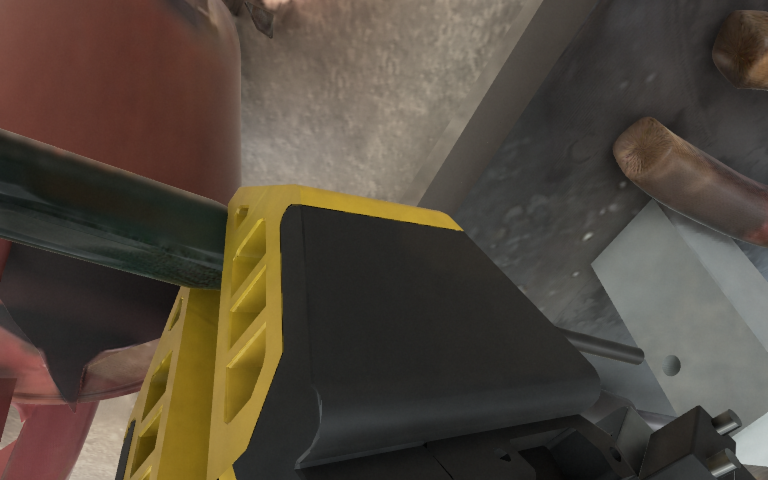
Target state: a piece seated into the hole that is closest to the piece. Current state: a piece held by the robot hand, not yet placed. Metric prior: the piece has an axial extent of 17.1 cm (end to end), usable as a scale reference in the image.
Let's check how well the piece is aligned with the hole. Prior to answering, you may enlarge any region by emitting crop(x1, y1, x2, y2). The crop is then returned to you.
crop(560, 250, 740, 430)
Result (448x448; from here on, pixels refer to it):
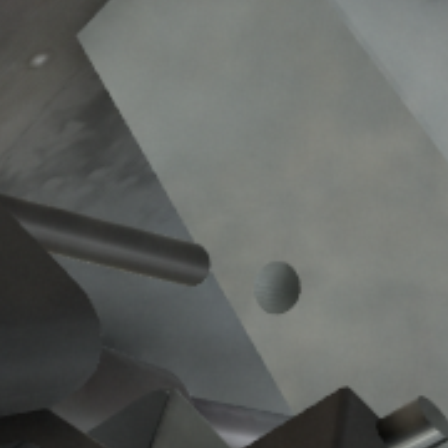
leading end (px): (195, 265)
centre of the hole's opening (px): (276, 287)
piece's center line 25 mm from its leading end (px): (37, 221)
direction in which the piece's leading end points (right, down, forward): [0.84, 0.27, 0.46]
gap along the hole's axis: 11.5 mm
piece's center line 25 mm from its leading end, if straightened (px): (28, 233)
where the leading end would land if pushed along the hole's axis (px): (265, 279)

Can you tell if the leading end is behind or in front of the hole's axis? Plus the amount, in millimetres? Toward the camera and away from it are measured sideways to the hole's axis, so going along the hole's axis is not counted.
behind, 1.6 mm

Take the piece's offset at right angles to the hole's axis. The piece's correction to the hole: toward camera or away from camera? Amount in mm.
Toward camera, 1.6 mm.

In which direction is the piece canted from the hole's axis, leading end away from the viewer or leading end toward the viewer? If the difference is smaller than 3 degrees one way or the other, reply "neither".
neither

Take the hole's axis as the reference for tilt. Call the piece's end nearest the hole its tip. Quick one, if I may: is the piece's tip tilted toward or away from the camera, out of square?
Away

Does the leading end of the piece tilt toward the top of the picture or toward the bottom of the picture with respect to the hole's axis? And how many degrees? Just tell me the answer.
down, 3 degrees

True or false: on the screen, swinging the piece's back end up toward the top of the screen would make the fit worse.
True

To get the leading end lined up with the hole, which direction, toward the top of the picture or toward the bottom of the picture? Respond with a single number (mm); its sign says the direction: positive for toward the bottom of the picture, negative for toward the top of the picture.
0.7

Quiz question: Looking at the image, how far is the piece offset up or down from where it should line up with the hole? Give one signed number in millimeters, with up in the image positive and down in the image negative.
+0.7 mm
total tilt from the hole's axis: 4 degrees
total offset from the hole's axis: 1.8 mm
